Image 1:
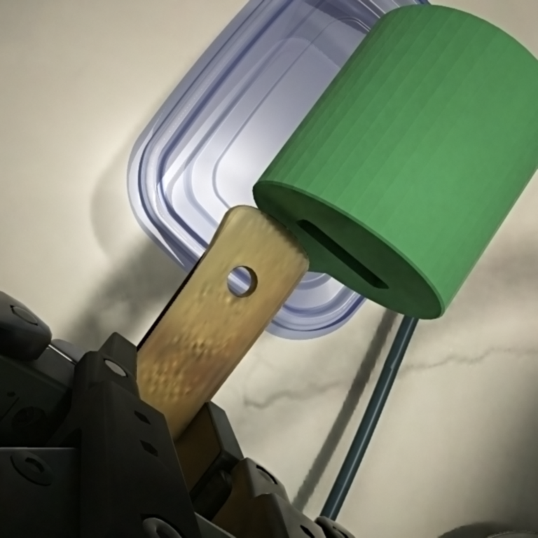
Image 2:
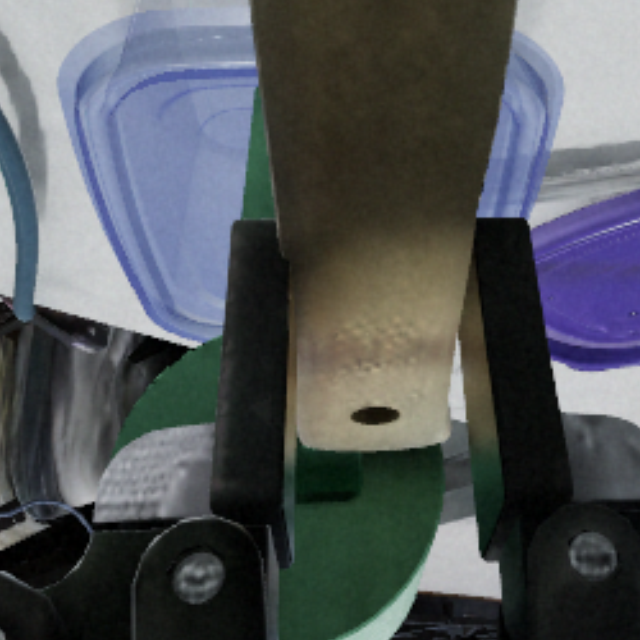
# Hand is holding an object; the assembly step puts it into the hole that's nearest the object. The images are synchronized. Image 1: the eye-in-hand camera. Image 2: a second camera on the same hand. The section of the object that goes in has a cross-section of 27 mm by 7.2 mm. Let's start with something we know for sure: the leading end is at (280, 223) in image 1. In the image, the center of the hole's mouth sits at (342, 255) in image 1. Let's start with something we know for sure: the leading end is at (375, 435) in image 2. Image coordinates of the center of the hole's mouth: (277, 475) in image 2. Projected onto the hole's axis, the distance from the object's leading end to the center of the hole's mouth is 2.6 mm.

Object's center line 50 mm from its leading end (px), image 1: (168, 375)
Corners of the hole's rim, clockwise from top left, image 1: (293, 221), (306, 218), (392, 289), (374, 288)
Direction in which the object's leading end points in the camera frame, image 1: [0.59, -0.80, 0.13]
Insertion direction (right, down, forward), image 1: [0.58, -0.80, 0.17]
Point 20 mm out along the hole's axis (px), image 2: (268, 441)
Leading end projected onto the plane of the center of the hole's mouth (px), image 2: (375, 440)
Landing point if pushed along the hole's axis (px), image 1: (285, 215)
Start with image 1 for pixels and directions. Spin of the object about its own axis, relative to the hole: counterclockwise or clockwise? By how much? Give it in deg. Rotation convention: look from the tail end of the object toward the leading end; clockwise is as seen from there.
0°
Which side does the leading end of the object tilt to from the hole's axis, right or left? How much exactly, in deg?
Right, 1°
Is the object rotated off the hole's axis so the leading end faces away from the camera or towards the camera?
Towards
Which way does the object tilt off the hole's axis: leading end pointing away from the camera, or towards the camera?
Towards
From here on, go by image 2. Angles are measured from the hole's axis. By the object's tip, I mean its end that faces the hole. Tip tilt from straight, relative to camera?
3° toward the camera.
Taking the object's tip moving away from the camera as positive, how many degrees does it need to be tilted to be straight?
3°
